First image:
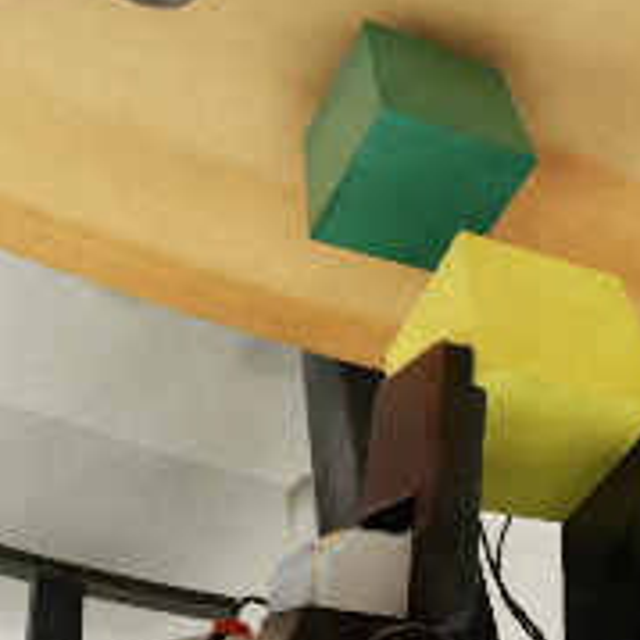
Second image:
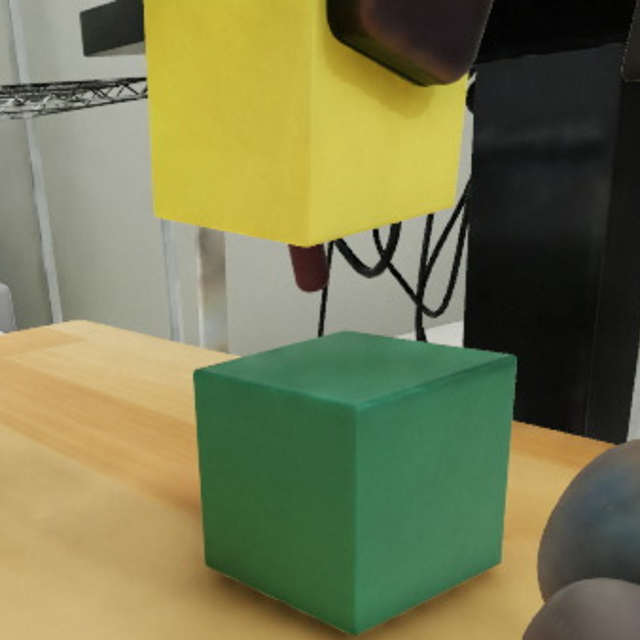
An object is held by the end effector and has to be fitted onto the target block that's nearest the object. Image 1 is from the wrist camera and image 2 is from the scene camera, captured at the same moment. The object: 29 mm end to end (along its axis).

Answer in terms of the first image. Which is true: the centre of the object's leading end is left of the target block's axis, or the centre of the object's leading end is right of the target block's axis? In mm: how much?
Right, 8 mm
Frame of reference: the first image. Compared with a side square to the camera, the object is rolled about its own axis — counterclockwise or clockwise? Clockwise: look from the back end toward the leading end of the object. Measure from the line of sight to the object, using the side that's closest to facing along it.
Clockwise
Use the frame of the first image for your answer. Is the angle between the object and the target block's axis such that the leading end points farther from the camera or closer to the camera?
Farther
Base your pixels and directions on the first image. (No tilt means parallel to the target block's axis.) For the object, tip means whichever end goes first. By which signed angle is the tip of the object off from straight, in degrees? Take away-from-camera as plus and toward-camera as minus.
+6°
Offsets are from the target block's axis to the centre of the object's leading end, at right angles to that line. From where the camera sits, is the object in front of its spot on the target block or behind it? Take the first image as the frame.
behind
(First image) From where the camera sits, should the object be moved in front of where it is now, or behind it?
in front
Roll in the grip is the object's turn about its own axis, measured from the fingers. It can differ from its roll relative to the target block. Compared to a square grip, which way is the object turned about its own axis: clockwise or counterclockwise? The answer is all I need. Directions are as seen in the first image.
Counterclockwise
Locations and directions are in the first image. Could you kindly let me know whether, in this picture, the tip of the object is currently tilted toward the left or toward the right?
The tip is tilted toward the right.
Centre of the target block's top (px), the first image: (423, 202)
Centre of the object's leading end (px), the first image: (501, 318)
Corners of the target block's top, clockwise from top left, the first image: (381, 107), (542, 160), (458, 281), (306, 241)
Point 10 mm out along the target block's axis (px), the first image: (432, 242)
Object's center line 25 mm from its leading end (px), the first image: (526, 434)
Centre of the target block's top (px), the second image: (350, 361)
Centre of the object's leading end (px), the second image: (301, 213)
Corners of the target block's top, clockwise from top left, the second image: (188, 369), (345, 328), (521, 354), (356, 407)
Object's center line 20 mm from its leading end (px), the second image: (305, 46)
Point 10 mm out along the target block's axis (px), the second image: (350, 281)
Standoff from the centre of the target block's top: 17 mm
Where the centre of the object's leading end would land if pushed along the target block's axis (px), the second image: (303, 340)
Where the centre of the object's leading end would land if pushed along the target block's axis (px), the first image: (480, 246)
